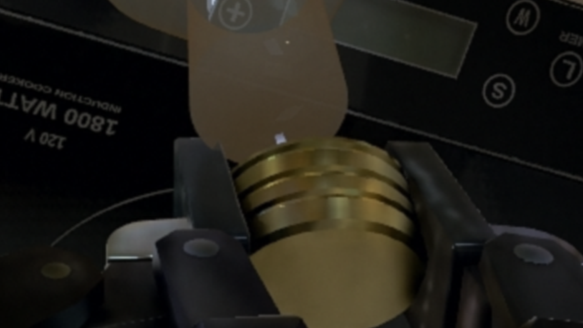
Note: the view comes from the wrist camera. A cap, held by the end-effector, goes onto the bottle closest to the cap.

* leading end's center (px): (310, 199)
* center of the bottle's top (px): (268, 104)
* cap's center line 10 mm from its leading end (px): (319, 251)
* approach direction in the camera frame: [0.04, -0.55, 0.83]
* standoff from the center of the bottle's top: 5.3 mm
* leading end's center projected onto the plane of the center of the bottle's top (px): (307, 179)
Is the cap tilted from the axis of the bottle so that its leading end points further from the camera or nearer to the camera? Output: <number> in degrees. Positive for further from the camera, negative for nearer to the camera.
-12
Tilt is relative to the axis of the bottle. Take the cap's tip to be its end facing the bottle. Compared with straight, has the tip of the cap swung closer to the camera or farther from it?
closer
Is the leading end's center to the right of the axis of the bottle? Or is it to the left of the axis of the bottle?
right
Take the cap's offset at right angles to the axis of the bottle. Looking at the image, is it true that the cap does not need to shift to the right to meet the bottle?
Yes
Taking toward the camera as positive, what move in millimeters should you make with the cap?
16.1 mm
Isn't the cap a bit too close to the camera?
No
